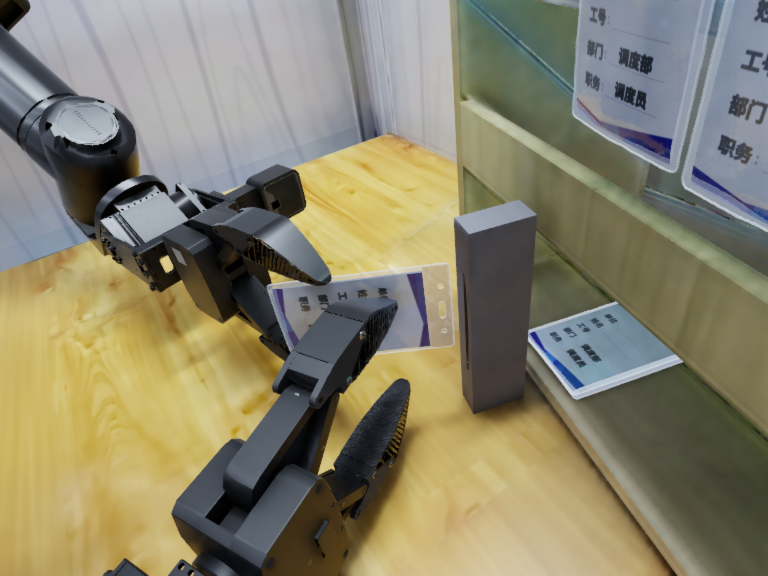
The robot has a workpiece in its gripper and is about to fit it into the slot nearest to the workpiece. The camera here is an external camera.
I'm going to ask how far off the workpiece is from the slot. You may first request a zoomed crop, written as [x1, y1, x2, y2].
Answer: [220, 150, 500, 430]
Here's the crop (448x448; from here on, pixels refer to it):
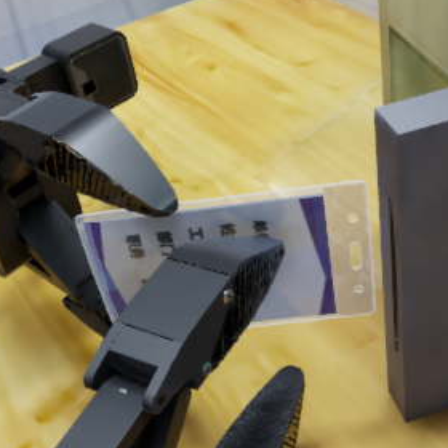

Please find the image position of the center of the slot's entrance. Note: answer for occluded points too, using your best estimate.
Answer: (394, 283)

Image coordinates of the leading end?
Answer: (372, 252)

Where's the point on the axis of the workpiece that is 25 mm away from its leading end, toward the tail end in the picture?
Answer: (312, 259)

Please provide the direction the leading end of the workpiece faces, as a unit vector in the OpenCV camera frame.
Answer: [0.99, -0.12, -0.07]

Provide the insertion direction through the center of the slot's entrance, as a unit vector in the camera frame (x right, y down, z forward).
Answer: [0.95, -0.28, 0.14]

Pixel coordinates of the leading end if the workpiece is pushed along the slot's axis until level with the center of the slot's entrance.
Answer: (391, 246)

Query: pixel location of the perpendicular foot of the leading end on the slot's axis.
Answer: (375, 289)

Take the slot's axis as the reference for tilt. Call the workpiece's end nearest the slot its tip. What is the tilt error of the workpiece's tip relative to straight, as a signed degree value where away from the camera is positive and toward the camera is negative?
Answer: -11.4°

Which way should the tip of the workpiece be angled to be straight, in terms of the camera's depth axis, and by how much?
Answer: Away from the camera, 11.4°

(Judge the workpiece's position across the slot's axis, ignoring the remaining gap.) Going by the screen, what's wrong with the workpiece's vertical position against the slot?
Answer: It's high

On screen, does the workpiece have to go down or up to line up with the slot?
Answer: Down

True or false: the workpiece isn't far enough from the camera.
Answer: True

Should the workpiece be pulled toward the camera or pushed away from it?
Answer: pushed

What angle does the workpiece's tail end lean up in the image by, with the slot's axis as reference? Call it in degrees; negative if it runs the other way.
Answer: 10.8

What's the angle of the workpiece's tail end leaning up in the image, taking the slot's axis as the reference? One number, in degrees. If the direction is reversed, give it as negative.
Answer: 10.8
